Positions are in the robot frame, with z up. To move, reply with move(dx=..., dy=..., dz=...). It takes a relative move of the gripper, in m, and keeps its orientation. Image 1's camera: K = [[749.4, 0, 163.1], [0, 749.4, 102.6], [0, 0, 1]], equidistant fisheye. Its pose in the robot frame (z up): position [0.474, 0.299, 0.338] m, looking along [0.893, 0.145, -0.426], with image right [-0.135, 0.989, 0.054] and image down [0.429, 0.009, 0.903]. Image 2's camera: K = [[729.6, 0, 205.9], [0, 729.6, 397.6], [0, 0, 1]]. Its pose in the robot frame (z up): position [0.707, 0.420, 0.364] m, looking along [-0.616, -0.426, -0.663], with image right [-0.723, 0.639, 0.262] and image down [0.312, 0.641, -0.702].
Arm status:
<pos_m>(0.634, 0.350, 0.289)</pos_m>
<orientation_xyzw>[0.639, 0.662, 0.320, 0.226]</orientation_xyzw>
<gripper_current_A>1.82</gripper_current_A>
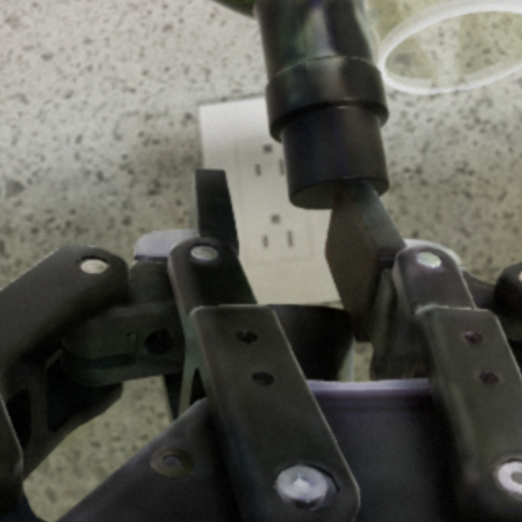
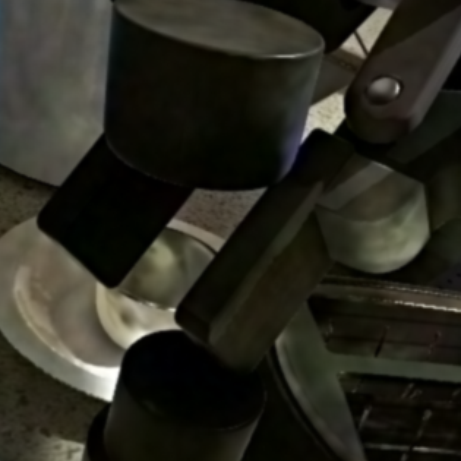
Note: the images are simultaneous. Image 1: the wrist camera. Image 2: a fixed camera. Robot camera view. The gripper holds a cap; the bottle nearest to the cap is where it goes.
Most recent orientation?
[0.639, 0.662, 0.320, 0.226]

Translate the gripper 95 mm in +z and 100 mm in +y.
move(dx=0.000, dy=0.100, dz=0.095)
